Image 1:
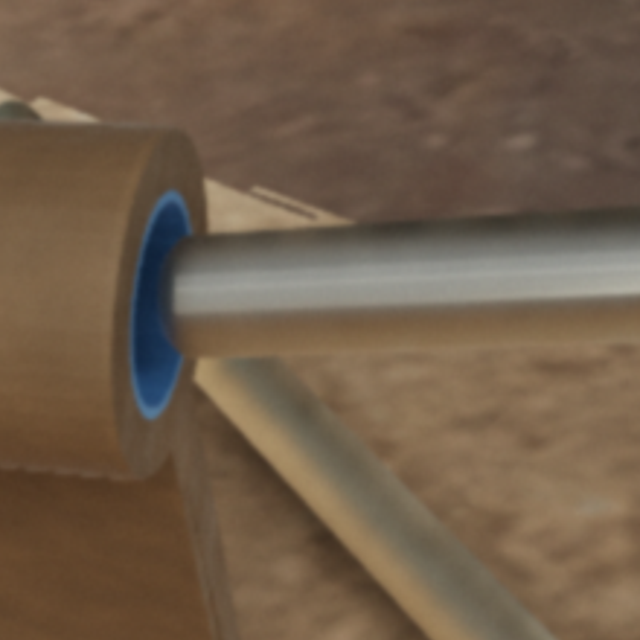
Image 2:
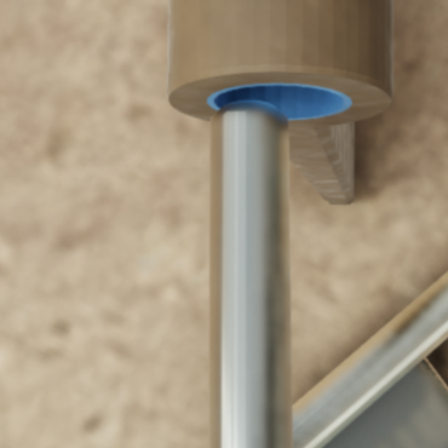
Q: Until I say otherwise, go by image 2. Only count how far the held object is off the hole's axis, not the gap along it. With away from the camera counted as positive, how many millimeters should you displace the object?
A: 3.2 mm

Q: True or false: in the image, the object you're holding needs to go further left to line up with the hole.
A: False

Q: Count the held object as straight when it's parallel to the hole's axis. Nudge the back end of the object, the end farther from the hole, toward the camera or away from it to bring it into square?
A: Away from it
